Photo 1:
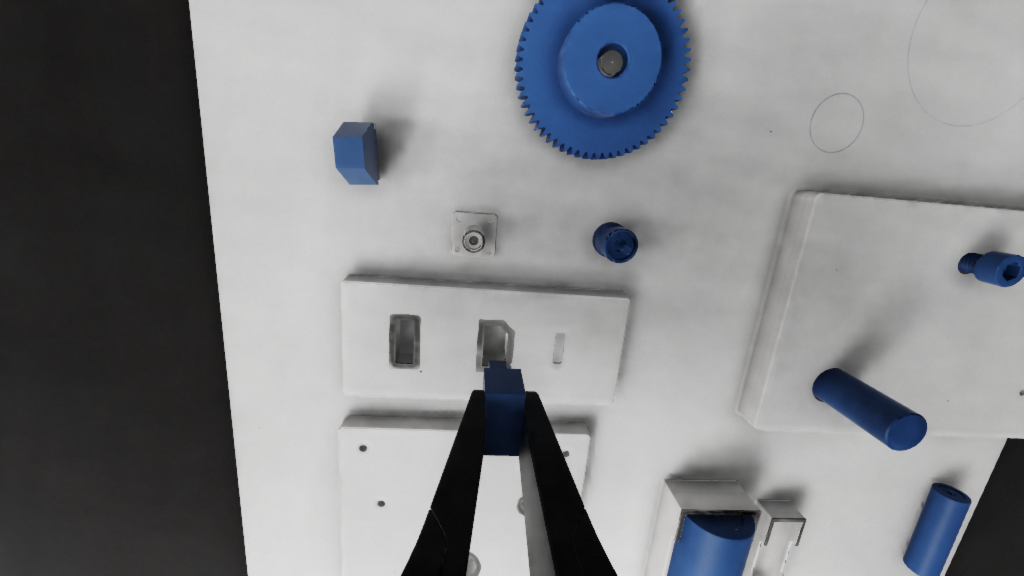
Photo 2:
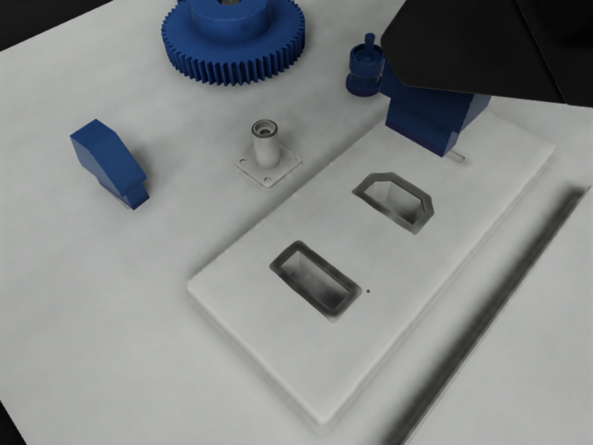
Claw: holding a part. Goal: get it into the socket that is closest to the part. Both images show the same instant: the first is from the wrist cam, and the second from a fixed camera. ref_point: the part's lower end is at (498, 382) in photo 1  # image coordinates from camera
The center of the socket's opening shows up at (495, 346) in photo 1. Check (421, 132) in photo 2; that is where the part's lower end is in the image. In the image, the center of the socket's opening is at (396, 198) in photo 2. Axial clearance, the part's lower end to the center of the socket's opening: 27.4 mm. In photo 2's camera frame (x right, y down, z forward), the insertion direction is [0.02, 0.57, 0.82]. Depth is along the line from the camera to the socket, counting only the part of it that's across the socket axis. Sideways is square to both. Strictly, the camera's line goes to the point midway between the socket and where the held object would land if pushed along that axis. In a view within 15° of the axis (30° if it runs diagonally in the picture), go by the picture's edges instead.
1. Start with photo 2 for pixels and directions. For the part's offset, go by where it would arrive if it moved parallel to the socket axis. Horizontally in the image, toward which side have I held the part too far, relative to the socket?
The right.
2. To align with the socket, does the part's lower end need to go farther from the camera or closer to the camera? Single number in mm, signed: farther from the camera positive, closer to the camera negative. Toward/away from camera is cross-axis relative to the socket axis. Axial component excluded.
0
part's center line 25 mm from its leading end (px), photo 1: (502, 422)
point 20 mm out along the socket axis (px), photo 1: (497, 368)
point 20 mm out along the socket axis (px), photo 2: (409, 151)
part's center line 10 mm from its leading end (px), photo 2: (431, 100)
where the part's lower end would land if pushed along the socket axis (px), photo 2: (401, 200)
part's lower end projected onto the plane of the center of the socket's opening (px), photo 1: (495, 350)
